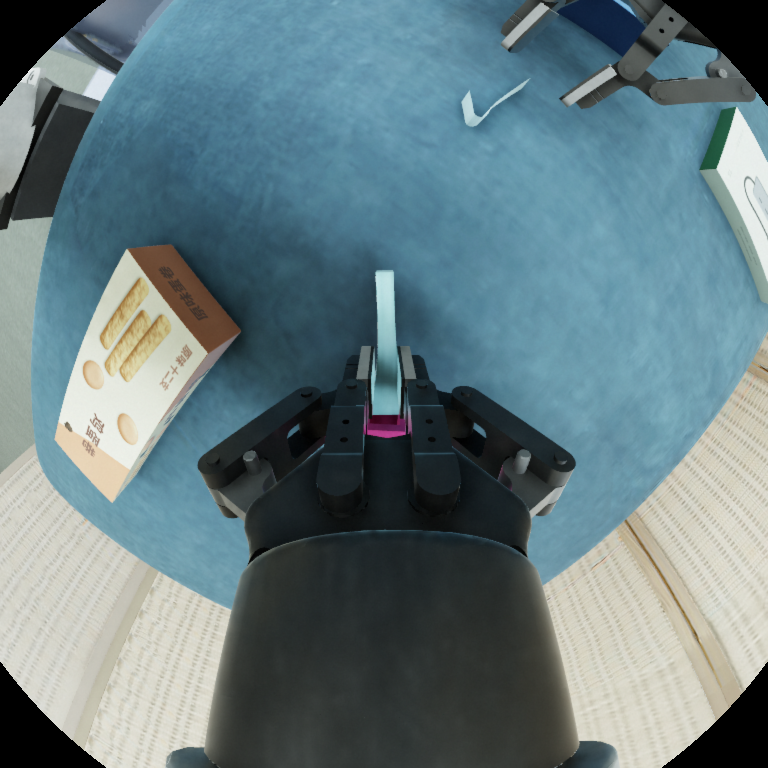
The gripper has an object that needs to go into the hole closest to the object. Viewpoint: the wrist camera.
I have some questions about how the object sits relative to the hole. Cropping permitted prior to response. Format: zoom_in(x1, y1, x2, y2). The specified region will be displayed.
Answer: zoom_in(270, 250, 480, 460)
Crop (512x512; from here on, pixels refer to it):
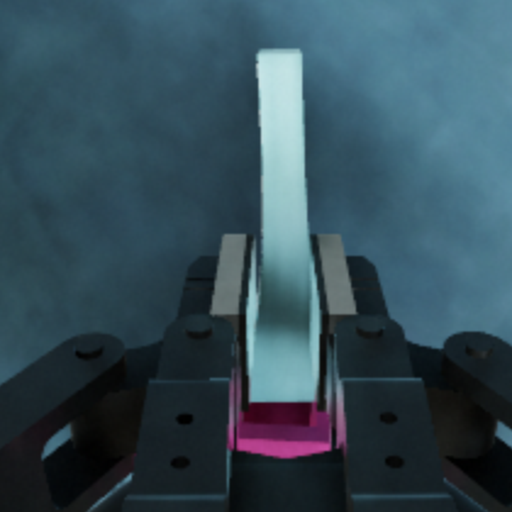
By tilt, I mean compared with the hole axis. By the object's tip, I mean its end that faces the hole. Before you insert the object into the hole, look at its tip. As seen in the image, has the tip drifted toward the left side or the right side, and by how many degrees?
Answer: The right side, 5 degrees
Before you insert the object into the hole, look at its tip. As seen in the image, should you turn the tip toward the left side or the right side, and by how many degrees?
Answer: The left side, 5 degrees
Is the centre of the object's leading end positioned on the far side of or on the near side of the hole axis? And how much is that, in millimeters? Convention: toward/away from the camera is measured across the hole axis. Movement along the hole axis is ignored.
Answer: far side, 2.0 mm
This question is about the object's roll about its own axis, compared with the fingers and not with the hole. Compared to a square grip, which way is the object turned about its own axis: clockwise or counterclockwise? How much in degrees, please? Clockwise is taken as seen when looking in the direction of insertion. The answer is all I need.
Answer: 0 degrees
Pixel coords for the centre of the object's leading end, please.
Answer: [278, 382]
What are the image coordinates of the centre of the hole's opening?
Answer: [278, 403]
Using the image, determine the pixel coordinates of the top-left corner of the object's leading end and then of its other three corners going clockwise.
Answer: [245, 366], [311, 364], [314, 401], [242, 402]
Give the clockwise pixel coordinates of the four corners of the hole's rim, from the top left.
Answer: [244, 381], [313, 385], [316, 426], [240, 422]
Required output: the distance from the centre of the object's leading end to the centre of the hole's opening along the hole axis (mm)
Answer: 4.4 mm
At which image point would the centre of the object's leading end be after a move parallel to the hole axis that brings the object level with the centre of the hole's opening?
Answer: [277, 399]
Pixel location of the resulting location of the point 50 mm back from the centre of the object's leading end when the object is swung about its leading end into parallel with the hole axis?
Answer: [291, 174]
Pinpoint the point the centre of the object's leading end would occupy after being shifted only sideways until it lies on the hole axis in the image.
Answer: [279, 386]
